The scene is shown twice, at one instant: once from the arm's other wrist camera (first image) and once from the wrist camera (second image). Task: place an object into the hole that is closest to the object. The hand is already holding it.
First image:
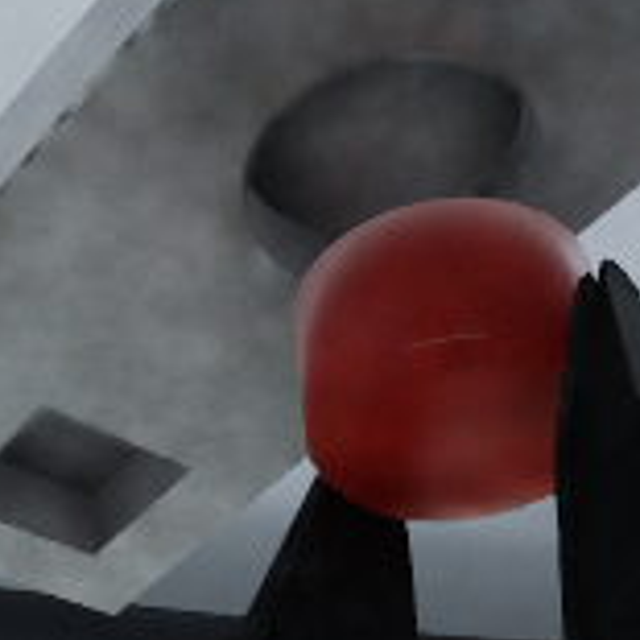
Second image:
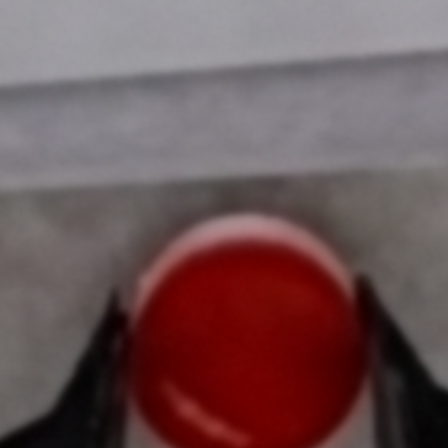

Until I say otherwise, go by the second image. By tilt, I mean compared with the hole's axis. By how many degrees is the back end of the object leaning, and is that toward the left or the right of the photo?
5.4°, toward the right.
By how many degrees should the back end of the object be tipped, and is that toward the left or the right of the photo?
5.4°, toward the left.
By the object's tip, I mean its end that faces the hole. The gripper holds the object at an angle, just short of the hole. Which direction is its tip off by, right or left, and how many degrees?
Left, 5.4 degrees
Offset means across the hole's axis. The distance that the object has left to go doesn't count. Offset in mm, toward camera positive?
6.4 mm
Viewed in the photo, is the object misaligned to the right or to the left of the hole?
Right
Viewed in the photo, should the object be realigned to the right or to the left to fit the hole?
Left
